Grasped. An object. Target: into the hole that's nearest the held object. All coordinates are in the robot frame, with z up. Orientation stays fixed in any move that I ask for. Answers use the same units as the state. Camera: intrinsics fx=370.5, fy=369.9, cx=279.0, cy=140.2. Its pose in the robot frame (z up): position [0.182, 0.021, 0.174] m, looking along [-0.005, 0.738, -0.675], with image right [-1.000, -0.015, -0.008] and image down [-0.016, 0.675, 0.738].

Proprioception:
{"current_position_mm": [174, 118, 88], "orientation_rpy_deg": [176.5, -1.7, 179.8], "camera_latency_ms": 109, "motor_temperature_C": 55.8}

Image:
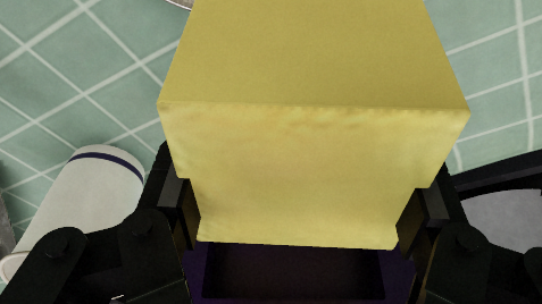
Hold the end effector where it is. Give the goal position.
[174, 118, 88]
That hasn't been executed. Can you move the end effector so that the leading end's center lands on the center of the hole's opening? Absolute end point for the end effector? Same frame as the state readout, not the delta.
[175, 143, 97]
